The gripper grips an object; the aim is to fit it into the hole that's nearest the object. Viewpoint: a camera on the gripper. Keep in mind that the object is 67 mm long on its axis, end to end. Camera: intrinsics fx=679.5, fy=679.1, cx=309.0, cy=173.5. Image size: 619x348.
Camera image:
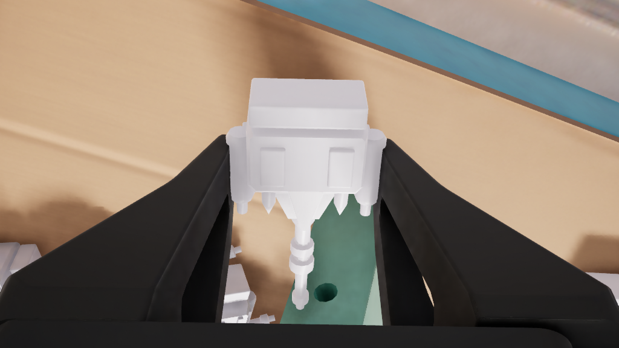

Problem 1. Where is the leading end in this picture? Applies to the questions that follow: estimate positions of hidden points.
[300, 306]

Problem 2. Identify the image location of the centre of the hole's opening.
[325, 292]

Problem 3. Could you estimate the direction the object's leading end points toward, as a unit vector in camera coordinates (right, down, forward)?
[-0.03, 0.81, 0.58]

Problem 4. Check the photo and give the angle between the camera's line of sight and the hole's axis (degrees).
42°

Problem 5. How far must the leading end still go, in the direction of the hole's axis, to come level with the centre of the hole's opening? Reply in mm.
3.1 mm

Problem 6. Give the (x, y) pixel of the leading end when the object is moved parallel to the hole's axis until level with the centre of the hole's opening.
[302, 314]

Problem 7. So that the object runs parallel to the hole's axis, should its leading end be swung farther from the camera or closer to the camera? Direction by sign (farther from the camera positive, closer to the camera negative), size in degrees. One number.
0

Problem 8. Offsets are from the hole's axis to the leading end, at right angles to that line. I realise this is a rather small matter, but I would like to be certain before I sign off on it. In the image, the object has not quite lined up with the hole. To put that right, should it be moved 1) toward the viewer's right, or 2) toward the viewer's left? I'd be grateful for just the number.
1

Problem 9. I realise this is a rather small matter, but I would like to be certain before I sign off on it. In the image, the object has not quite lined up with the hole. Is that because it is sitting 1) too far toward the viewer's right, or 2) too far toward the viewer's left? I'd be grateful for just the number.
2

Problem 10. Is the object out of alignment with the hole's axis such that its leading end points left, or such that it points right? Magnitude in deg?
Left, 14°

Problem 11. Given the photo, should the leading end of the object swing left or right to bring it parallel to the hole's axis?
Right

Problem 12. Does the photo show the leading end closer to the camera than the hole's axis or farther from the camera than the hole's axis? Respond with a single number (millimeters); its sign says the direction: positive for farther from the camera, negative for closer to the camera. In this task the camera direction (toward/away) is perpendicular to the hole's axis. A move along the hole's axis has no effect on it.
-5.0

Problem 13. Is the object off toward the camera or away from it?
toward
